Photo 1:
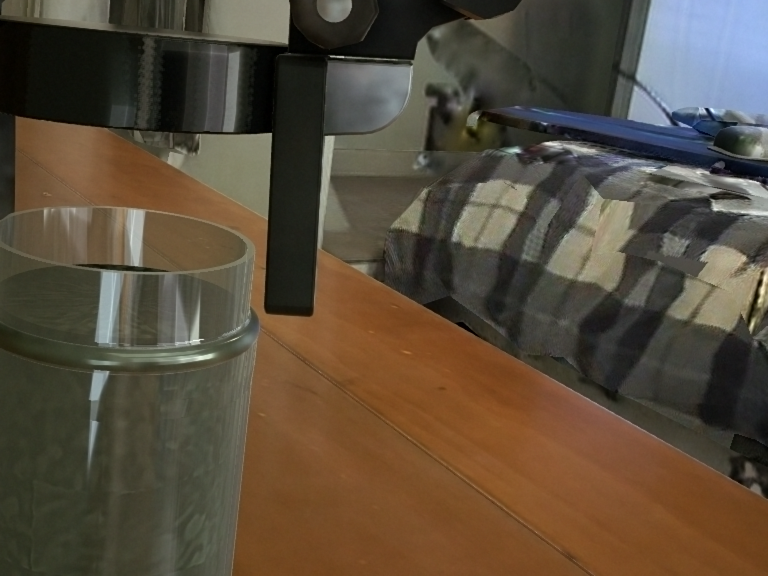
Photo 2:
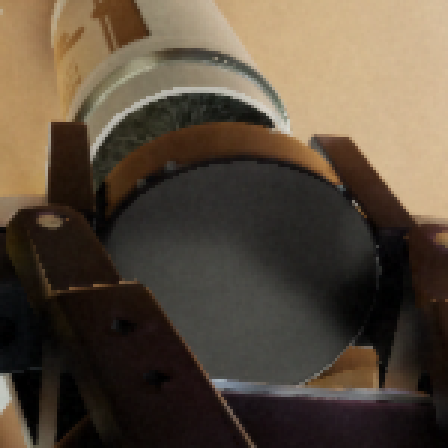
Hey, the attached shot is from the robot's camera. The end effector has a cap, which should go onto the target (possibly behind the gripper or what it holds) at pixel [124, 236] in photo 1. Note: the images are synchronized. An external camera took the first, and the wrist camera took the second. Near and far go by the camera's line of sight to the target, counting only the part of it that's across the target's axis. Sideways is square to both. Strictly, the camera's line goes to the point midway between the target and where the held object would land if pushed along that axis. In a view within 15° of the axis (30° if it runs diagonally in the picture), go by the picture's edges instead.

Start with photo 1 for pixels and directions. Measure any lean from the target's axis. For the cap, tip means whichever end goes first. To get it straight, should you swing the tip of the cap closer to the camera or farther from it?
farther
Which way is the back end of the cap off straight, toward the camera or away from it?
Away from the camera, by 3°.
